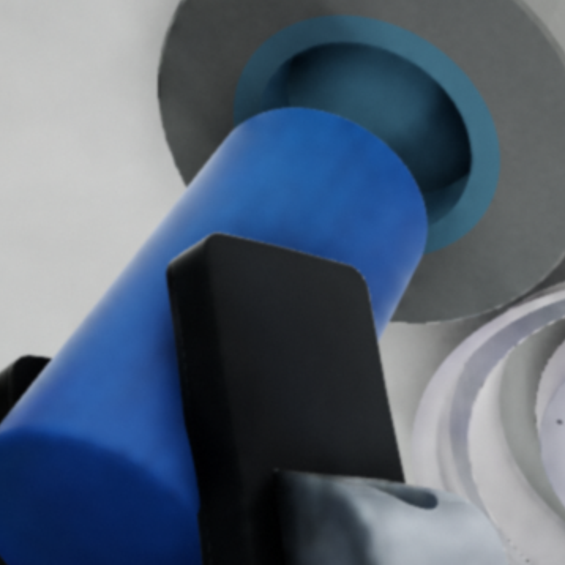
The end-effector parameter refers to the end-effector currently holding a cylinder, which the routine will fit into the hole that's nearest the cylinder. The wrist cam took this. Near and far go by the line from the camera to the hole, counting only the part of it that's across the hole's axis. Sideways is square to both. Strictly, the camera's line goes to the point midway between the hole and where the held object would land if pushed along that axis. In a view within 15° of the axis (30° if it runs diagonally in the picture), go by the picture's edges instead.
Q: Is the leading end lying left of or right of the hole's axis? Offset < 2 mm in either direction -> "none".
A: none
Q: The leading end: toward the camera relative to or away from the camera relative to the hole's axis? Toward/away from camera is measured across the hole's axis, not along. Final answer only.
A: away
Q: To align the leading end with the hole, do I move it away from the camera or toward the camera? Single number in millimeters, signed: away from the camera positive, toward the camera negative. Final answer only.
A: -3.0
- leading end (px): (318, 205)
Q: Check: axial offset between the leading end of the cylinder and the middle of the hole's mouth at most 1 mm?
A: no
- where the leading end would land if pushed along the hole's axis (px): (350, 157)
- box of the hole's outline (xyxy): [258, 41, 470, 235]
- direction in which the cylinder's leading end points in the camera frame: [0.39, -0.55, 0.73]
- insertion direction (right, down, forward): [0.39, -0.55, 0.74]
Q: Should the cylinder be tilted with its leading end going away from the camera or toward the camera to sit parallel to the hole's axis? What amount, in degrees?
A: 0.5° away
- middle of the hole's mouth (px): (361, 143)
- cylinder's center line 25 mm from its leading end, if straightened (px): (241, 322)
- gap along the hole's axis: 12.4 mm
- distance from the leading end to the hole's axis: 3.0 mm
